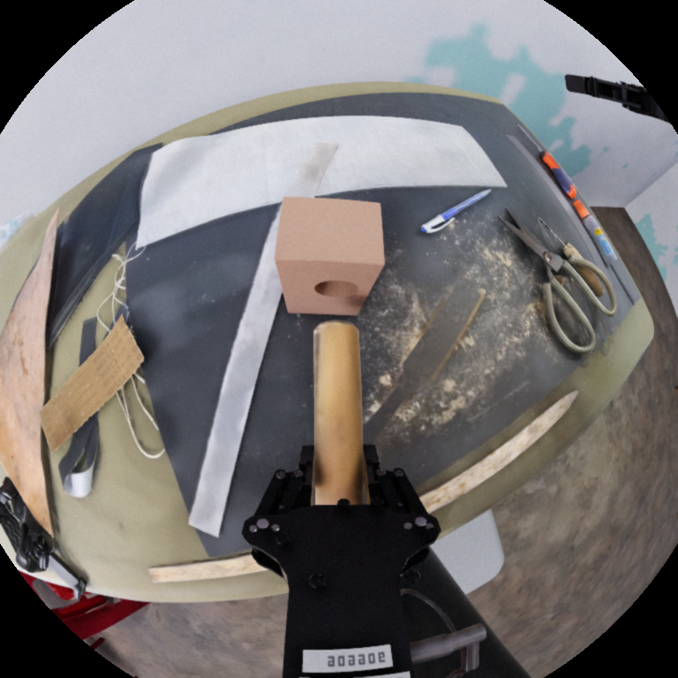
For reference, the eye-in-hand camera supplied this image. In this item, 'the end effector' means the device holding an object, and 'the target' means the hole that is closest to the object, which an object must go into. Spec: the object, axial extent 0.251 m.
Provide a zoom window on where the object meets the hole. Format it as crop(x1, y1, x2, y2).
crop(170, 190, 500, 520)
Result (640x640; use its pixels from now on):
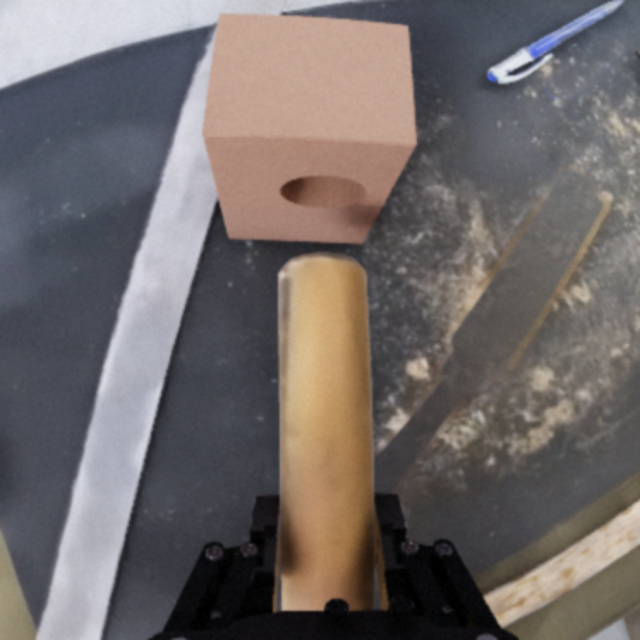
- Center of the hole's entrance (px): (323, 192)
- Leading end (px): (322, 265)
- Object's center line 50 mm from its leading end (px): (323, 401)
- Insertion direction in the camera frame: [0.02, -0.98, 0.21]
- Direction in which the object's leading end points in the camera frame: [-0.01, -0.94, 0.34]

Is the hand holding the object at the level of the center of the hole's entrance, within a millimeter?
No
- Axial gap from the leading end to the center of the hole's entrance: 29 mm
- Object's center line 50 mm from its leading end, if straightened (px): (320, 403)
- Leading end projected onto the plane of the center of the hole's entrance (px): (323, 192)

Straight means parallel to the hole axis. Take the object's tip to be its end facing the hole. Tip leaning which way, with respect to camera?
Away from the camera.

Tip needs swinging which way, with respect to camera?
Toward the camera.

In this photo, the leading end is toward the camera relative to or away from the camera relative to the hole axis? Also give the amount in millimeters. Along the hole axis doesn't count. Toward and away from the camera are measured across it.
0 mm

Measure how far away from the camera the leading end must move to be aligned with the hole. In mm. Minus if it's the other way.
0

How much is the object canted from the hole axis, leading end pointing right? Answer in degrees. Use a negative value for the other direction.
-1
